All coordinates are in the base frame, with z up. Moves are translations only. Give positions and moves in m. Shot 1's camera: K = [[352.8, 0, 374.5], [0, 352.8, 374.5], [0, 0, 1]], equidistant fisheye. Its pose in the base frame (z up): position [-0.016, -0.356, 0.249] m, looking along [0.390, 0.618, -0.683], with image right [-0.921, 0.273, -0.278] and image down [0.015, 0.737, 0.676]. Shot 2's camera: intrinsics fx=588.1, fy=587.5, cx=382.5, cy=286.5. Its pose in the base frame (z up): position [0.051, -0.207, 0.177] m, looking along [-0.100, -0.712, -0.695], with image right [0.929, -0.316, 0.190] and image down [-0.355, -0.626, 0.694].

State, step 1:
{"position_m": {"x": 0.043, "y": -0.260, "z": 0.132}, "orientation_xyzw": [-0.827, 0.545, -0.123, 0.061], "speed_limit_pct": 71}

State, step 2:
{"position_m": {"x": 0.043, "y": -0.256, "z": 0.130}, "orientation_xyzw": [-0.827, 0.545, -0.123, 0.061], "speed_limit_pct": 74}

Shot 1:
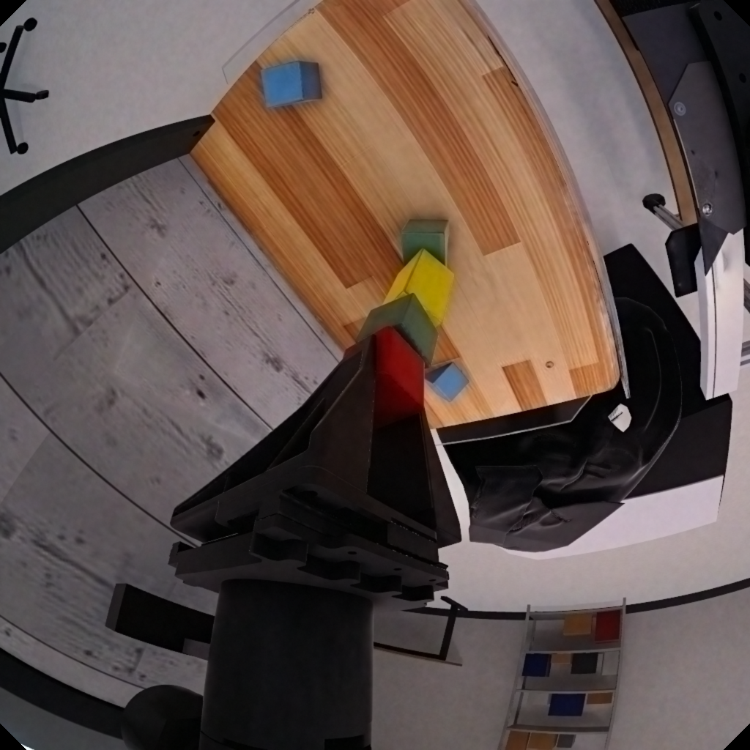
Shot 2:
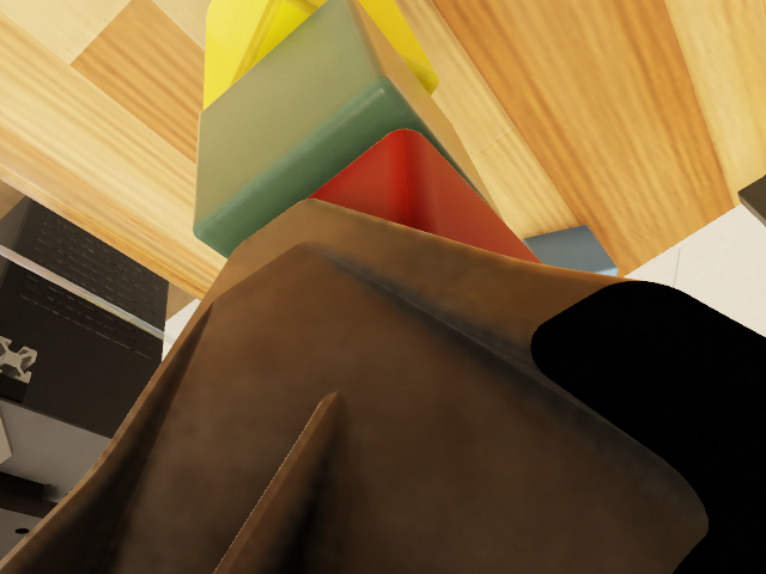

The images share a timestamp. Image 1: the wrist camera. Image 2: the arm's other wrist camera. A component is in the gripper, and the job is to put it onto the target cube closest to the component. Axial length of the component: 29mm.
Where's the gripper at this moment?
{"x": 0.043, "y": -0.256, "z": 0.130}
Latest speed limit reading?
74%
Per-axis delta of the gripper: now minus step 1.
{"x": 0.000, "y": 0.004, "z": -0.002}
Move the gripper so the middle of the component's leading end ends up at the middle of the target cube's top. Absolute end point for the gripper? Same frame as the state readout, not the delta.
{"x": 0.041, "y": -0.253, "z": 0.125}
